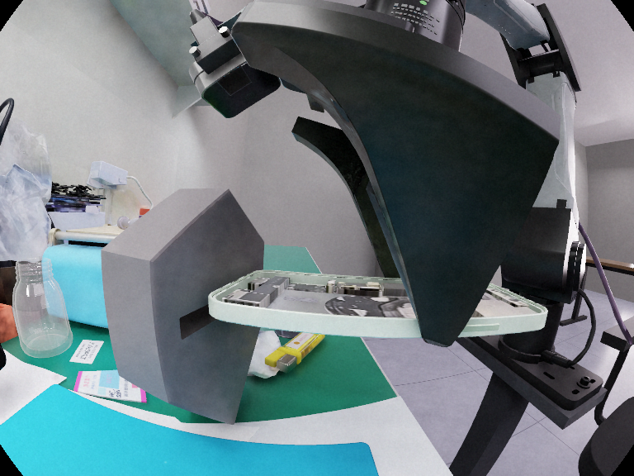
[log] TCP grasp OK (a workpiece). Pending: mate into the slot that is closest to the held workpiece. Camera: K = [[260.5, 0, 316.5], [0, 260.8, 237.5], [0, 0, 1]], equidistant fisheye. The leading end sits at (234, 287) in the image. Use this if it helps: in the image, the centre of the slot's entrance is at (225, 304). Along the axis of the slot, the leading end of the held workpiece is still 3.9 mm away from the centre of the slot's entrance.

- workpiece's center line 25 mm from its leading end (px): (282, 292)
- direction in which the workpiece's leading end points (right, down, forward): [-0.99, -0.06, 0.12]
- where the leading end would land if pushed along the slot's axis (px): (228, 286)
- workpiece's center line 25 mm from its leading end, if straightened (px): (281, 294)
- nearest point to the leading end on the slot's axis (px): (232, 306)
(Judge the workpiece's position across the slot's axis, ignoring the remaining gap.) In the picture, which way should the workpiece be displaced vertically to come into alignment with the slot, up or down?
Down
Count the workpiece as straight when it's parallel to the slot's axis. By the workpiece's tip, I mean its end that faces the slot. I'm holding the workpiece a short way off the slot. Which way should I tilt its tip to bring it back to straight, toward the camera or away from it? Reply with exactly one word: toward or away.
away
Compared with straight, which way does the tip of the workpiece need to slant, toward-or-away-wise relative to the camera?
Away from the camera
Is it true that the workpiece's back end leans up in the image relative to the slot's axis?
yes
